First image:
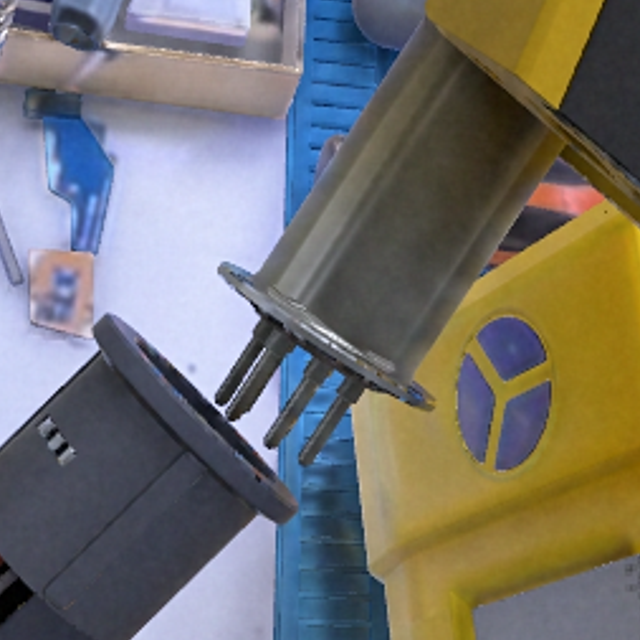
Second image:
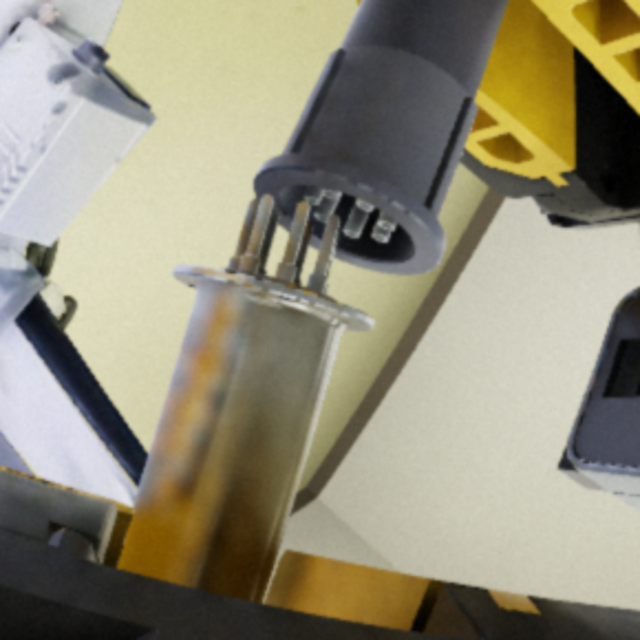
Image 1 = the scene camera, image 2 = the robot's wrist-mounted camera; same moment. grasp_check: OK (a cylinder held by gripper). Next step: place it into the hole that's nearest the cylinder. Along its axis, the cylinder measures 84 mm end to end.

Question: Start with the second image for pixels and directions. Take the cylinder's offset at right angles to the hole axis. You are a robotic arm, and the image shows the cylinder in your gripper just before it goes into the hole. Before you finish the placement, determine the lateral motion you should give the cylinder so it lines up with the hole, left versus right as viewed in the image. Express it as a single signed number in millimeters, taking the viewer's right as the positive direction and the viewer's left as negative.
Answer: +7 mm
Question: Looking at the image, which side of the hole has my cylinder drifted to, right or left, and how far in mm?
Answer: Left, 7 mm
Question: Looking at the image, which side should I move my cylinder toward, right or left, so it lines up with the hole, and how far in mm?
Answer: Right, 7 mm
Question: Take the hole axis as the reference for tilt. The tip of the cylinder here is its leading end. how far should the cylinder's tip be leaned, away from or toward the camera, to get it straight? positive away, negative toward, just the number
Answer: +9.4°
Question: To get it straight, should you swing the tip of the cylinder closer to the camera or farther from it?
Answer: farther
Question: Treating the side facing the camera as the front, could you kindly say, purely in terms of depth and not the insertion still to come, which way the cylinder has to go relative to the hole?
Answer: Toward the back
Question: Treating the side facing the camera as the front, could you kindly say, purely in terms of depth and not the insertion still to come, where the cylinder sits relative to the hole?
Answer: In front of it
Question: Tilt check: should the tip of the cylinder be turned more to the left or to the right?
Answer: right
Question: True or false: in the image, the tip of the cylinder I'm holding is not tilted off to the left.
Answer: False
